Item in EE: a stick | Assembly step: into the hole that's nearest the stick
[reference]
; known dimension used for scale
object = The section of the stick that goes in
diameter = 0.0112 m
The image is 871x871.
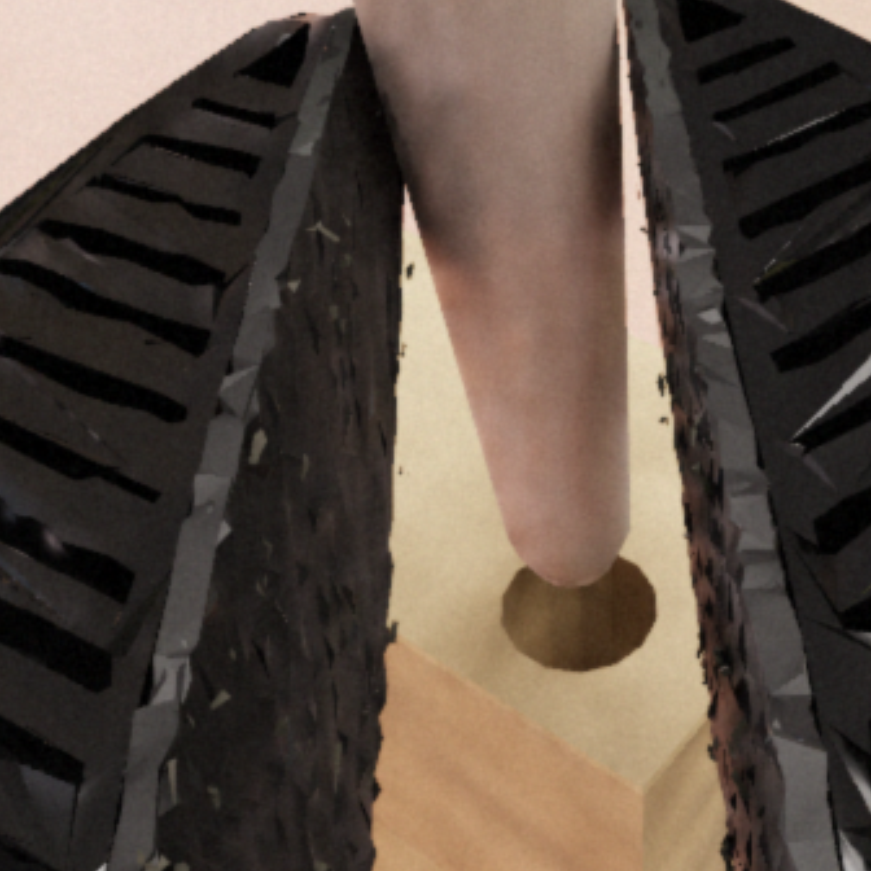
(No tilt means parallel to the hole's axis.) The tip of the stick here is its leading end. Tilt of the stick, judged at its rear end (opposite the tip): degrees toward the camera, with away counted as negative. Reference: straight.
9°

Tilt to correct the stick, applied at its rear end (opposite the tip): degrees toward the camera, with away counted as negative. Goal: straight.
-9°

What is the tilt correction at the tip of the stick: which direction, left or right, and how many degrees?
Left, 3°
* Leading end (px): x=572, y=550
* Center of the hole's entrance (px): x=578, y=607
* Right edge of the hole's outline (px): x=658, y=602
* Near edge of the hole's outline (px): x=582, y=672
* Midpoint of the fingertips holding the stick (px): x=506, y=45
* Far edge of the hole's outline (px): x=575, y=546
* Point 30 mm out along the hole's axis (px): x=562, y=312
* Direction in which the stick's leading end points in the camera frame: [0.12, 0.65, 0.75]
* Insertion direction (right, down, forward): [0.08, 0.76, 0.65]
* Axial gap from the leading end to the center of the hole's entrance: 6.8 mm
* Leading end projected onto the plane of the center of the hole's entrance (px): x=575, y=605
